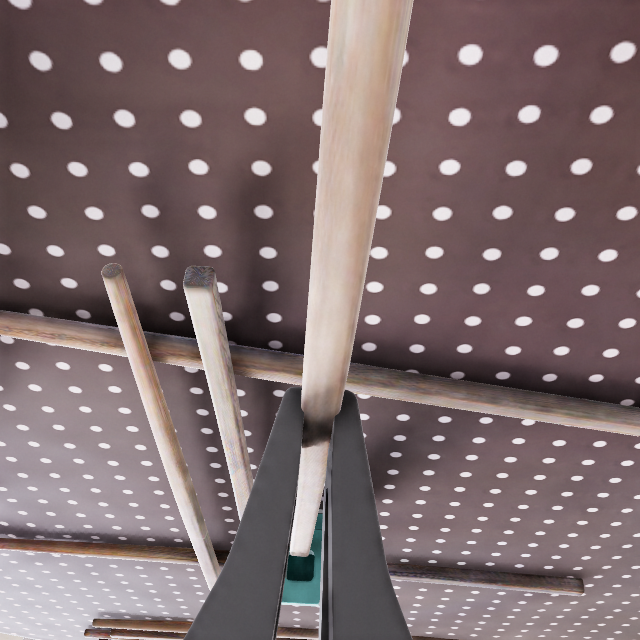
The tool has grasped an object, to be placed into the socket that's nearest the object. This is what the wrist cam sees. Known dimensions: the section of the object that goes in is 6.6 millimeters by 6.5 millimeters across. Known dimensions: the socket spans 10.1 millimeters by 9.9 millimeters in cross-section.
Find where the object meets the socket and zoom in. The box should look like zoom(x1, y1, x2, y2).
zoom(220, 480, 350, 610)
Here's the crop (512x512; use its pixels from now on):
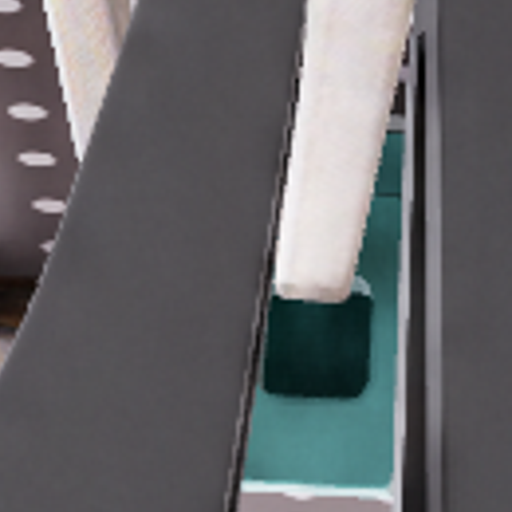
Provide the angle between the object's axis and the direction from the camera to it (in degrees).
10°
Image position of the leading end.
(314, 262)
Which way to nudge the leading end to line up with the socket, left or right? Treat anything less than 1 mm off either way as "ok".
ok
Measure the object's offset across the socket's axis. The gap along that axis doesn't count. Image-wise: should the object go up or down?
Down
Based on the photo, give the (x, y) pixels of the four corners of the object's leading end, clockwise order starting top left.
(281, 220), (355, 228), (349, 305), (273, 298)
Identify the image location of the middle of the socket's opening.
(312, 334)
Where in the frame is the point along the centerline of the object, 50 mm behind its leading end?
(332, 127)
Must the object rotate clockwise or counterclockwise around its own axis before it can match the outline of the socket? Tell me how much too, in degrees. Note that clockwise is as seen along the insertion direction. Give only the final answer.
Counterclockwise, 2°
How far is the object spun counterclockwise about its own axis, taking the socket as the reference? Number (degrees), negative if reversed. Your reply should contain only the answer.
-2
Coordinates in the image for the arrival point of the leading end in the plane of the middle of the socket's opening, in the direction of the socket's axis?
(315, 264)
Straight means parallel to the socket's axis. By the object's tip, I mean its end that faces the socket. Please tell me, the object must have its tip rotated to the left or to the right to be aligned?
To the right.
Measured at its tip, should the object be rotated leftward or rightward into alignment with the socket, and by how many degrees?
Rightward, 4°
